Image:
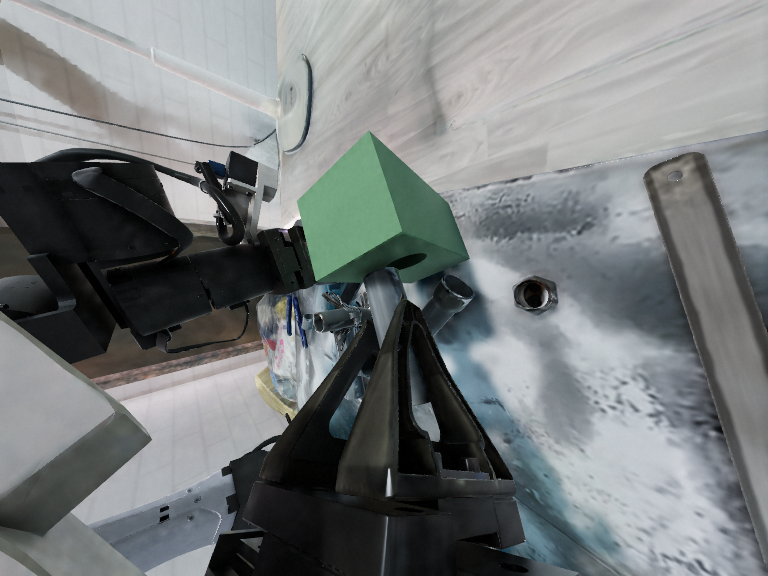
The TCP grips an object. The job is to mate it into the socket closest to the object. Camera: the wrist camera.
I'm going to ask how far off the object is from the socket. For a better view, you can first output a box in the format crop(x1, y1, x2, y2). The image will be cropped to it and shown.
crop(300, 240, 500, 440)
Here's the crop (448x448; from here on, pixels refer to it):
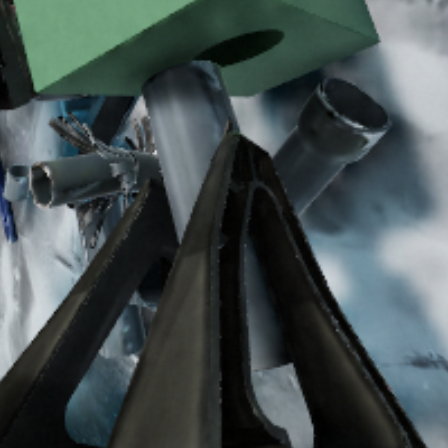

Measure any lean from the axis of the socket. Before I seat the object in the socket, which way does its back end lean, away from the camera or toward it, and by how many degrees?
Toward the camera, by 8 degrees.

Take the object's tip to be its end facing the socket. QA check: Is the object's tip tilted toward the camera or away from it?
The tip is tilted 8° away from the camera.

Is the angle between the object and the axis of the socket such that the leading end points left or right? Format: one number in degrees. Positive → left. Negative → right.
0

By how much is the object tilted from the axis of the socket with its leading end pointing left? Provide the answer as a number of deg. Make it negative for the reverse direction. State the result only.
0

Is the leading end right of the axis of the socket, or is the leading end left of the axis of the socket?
left

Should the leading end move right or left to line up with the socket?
right

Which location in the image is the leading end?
(180, 77)

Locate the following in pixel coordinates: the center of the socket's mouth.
(237, 51)

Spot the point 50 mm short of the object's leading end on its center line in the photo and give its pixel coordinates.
(233, 267)

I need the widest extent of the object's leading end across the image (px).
82 px

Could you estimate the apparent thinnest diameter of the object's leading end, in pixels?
32 px

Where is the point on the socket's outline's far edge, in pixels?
(238, 63)

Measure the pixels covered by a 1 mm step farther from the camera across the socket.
1.0

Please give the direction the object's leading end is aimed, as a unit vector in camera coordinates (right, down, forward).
[-0.25, -0.91, 0.33]

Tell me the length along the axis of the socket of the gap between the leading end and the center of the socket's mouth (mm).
2.7 mm

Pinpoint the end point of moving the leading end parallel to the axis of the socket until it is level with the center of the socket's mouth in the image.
(177, 68)

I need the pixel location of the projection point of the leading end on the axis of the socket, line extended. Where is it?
(240, 60)
